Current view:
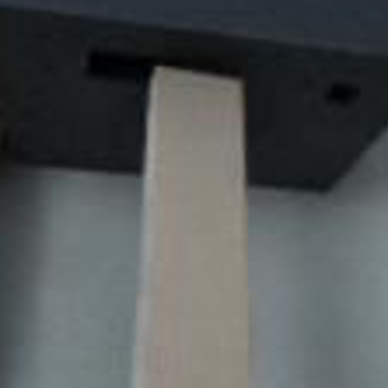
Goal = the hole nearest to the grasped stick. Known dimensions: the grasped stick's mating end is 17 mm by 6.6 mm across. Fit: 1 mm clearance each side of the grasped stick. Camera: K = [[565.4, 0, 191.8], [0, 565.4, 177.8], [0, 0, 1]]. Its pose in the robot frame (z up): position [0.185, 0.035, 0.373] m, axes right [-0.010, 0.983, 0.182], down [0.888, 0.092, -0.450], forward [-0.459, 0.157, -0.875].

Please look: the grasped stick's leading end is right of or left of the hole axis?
right

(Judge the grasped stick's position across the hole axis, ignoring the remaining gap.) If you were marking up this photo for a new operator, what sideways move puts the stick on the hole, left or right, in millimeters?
Left, 12.0 mm

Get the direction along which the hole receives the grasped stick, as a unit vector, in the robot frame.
[-1.00, 0.00, 0.00]

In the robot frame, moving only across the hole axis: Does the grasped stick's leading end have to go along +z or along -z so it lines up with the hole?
-z

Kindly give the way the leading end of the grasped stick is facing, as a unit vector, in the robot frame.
[-1.00, 0.01, 0.00]

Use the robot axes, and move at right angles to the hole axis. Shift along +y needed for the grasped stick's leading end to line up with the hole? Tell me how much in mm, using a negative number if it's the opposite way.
-11.8

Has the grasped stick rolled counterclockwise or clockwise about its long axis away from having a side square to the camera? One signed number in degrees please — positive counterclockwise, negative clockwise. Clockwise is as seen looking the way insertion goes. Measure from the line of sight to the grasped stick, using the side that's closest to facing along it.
-14
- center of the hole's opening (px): (134, 69)
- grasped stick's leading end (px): (196, 81)
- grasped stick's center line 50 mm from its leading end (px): (192, 347)
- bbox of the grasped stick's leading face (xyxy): [149, 64, 243, 97]
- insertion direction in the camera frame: [0.01, -0.89, 0.46]
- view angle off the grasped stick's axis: 53 degrees
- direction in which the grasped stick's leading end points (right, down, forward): [0.02, -0.89, 0.46]
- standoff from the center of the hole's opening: 2.6 mm
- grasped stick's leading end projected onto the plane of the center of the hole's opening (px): (196, 71)
